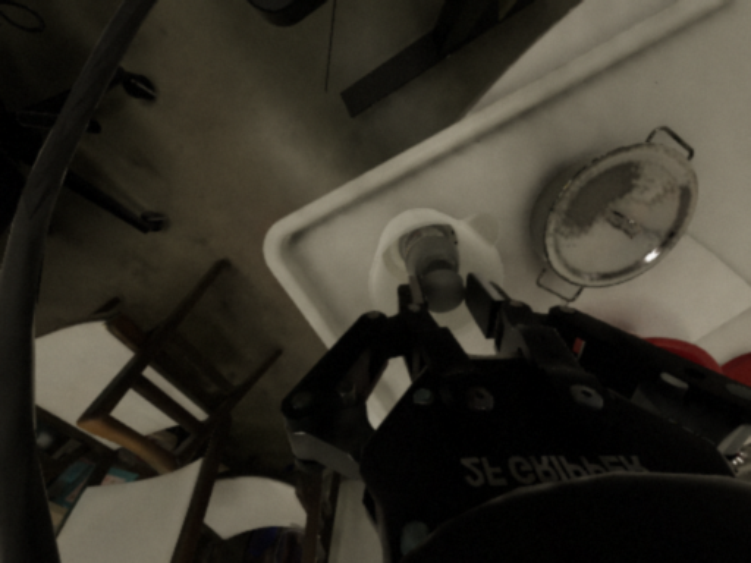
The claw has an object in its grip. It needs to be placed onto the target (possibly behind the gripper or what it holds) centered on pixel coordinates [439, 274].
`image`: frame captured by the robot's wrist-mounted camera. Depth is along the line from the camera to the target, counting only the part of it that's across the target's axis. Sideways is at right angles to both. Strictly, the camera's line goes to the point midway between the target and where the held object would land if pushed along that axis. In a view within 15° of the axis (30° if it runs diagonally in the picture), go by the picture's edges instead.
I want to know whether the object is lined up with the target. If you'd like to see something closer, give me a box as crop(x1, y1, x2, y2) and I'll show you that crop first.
crop(360, 180, 510, 330)
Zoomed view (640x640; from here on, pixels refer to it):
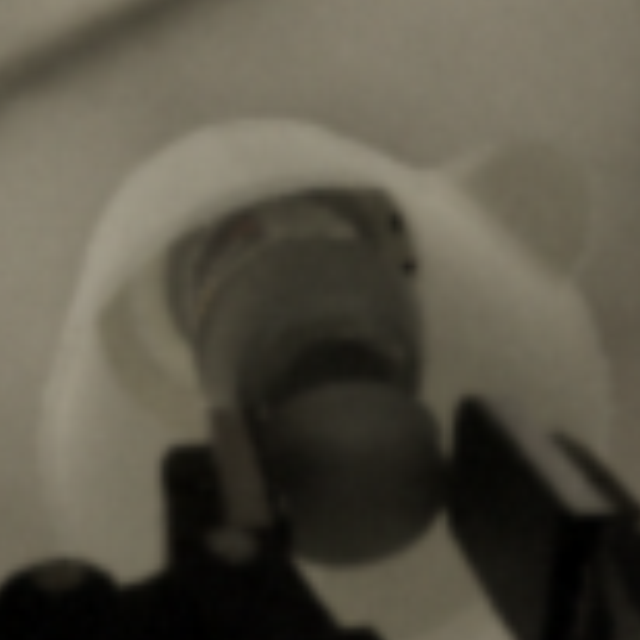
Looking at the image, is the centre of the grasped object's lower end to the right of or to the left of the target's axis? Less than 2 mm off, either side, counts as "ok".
left
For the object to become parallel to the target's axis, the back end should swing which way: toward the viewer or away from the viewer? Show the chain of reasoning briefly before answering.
If it were straight, the object would be seen about 28° from end-on
It's seen about 42° from end-on
Its back end leans 42 - 28 = 14° away from the viewer, so its leading end points toward the viewer
Final answer: toward
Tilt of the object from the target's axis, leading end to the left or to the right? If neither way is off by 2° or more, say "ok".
right
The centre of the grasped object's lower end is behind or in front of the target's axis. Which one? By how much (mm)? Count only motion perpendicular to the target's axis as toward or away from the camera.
4.6 mm behind
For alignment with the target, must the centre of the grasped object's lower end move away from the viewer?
no
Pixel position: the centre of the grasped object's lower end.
(341, 462)
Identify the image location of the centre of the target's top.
(337, 403)
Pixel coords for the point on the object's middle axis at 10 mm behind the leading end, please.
(354, 508)
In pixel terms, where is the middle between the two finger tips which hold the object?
(349, 465)
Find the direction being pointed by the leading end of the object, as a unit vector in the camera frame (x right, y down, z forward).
[0.00, -0.63, 0.78]
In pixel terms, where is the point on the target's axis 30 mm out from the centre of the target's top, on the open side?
(383, 493)
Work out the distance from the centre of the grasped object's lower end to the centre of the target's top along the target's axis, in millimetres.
9.2
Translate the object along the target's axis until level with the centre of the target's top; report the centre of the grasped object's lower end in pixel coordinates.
(329, 436)
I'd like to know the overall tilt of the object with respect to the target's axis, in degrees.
15
